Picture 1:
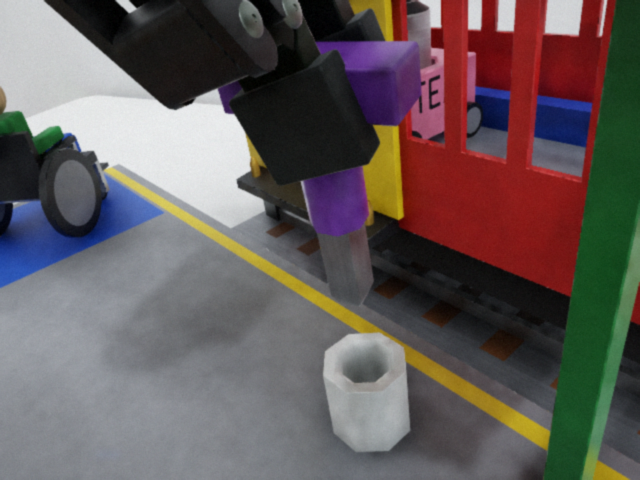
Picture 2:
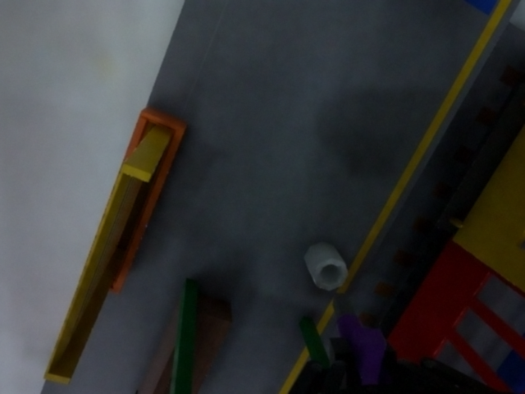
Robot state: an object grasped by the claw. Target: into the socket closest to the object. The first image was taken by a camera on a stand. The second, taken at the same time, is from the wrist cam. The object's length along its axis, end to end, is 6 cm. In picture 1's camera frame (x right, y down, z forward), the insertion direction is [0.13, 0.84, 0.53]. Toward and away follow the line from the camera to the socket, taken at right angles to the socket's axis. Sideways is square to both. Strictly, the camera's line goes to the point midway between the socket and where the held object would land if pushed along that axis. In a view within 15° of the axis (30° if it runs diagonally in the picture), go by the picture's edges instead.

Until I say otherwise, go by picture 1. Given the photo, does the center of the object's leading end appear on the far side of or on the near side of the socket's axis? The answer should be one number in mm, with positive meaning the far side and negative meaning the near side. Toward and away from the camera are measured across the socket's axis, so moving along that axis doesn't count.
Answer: -2.2
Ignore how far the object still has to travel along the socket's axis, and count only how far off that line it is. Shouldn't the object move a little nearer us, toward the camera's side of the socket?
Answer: No
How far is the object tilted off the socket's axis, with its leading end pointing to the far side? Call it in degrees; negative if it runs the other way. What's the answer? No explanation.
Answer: 7
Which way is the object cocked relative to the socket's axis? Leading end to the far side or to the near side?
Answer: far side
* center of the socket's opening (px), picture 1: [364, 360]
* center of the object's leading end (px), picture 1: [354, 296]
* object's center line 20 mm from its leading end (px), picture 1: [342, 232]
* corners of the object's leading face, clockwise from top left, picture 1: [347, 284], [372, 290], [361, 309], [335, 303]
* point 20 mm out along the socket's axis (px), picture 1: [356, 303]
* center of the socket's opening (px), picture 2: [330, 274]
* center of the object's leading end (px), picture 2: [339, 296]
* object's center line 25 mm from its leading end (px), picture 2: [348, 324]
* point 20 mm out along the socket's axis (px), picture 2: [340, 292]
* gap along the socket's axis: 24.0 mm
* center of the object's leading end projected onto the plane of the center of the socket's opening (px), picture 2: [327, 275]
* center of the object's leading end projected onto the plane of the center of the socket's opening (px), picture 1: [363, 366]
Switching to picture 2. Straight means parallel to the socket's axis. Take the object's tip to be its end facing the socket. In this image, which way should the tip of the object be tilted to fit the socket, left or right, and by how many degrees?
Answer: Left, 6 degrees
